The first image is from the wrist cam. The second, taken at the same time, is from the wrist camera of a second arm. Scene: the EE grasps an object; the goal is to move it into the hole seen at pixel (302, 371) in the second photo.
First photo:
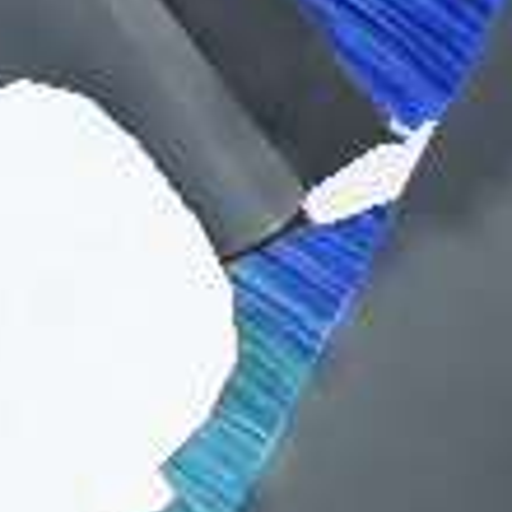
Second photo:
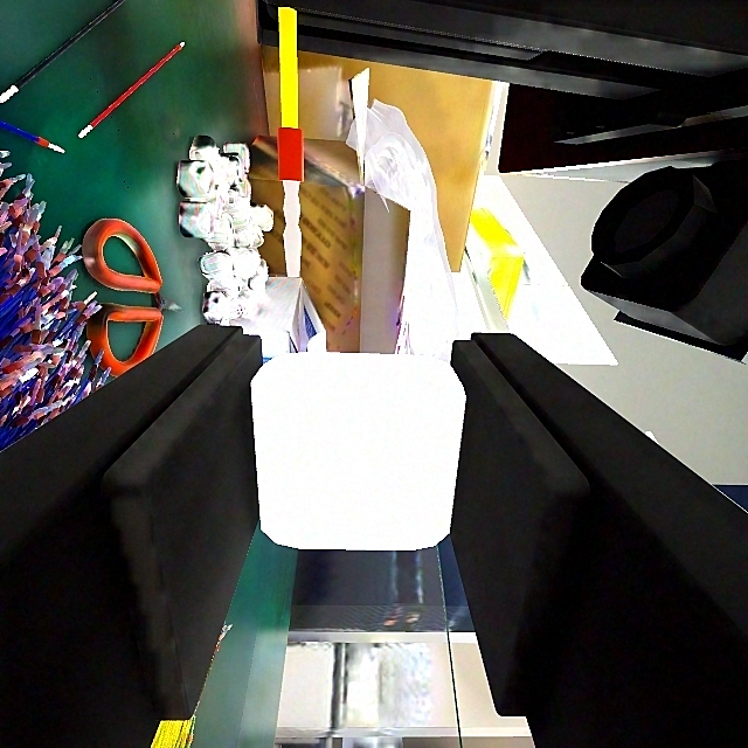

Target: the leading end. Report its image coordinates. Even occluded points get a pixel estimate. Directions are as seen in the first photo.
(318, 207)
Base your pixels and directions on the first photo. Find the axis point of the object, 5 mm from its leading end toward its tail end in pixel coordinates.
(387, 172)
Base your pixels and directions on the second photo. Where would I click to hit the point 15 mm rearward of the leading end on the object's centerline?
(290, 154)
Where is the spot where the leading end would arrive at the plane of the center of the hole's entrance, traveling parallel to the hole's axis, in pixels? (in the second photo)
(296, 363)
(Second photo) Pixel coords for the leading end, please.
(293, 276)
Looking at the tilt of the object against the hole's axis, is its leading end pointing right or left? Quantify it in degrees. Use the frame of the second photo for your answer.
0 deg
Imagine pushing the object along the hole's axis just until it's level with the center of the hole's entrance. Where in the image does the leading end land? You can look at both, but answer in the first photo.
(156, 286)
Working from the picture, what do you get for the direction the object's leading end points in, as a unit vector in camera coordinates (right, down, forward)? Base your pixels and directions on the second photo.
[-0.05, 0.93, 0.37]
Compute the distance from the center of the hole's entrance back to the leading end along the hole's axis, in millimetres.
12.7 mm
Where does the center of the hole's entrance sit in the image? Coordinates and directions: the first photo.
(101, 250)
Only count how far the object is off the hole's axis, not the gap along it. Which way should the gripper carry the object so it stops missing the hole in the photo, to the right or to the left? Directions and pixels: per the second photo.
It should carry it to the right.
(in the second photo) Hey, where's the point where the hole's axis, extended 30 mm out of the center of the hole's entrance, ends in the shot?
(296, 129)
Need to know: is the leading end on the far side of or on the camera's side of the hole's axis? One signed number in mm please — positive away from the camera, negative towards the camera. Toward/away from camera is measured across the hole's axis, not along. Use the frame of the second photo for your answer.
3.3
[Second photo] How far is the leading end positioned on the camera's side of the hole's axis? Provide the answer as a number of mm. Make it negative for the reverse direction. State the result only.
-3.3
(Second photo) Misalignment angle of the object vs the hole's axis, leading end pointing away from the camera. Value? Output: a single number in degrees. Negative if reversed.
1
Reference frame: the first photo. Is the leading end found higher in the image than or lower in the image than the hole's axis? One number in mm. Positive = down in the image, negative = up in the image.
2.7
